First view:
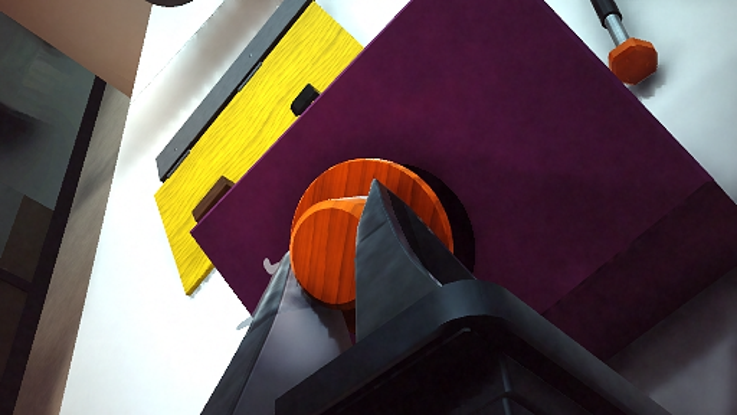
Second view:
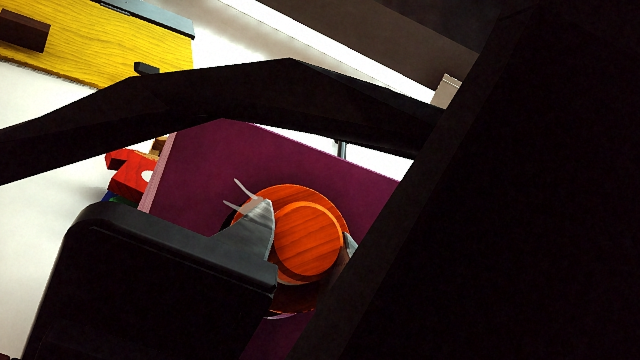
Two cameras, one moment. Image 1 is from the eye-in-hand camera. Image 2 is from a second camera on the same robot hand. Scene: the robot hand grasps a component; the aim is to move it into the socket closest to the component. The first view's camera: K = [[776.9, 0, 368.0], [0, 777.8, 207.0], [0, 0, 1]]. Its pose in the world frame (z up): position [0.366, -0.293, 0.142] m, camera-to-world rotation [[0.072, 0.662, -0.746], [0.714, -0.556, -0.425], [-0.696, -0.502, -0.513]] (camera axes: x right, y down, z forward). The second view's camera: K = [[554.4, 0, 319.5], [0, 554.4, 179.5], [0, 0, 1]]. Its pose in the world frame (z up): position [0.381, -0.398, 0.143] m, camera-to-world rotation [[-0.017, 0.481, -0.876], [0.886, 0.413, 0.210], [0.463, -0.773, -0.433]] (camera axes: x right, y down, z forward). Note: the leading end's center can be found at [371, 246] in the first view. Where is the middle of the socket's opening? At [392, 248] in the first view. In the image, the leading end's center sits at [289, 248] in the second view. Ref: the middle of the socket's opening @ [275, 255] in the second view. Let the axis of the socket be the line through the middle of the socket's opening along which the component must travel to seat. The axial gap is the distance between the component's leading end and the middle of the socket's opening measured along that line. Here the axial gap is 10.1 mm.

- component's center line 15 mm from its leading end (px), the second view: [306, 240]
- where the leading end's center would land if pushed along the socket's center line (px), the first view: [389, 241]
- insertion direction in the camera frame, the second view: [-0.39, 0.18, 0.90]
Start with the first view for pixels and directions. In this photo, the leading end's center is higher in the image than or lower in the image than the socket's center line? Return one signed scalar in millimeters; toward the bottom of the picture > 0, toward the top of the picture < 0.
-1.5
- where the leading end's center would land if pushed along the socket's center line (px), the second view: [277, 250]
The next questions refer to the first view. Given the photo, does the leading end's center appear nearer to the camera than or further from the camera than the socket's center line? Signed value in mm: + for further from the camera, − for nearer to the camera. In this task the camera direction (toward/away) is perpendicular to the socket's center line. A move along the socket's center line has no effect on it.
0.3
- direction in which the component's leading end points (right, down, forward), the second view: [-0.34, 0.25, 0.91]
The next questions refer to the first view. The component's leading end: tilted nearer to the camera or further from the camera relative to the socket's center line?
nearer
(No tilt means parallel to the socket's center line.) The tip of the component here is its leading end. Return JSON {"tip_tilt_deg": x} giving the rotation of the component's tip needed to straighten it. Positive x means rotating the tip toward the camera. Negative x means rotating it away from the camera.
{"tip_tilt_deg": -4.7}
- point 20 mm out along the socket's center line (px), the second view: [299, 250]
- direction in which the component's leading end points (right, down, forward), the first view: [0.46, -0.06, 0.89]
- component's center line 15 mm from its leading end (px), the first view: [335, 255]
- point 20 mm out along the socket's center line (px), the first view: [355, 259]
